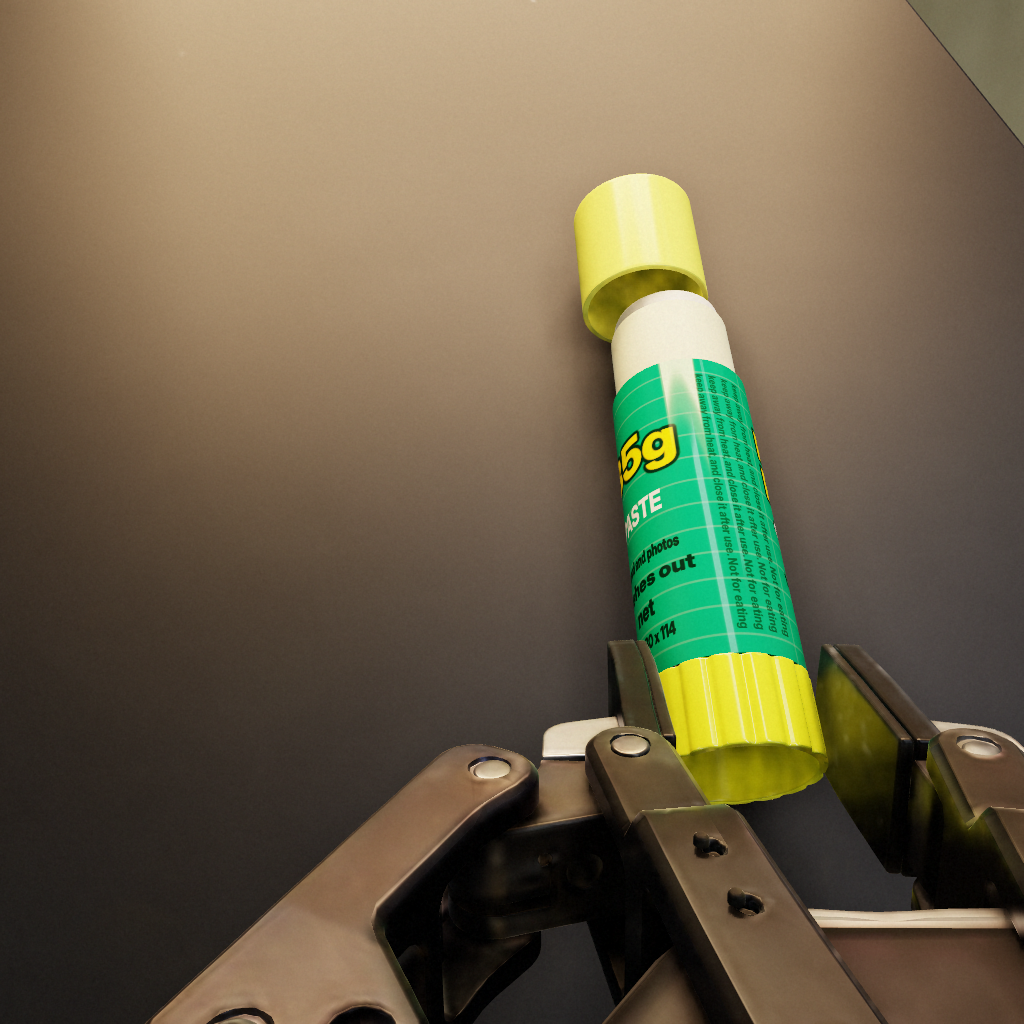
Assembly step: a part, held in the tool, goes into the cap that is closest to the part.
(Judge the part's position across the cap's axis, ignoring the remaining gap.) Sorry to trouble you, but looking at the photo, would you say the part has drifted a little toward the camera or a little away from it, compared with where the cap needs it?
away

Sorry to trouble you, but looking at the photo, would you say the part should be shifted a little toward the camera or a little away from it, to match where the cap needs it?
toward

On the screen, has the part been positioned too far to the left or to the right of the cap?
It has been positioned too far to the right.

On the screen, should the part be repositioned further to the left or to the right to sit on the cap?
It should be repositioned further to the left.

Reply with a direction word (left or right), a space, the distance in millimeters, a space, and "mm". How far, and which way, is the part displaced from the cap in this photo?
right 4.1 mm

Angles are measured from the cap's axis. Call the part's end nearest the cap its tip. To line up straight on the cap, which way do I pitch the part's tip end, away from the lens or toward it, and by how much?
Toward the lens, 9°
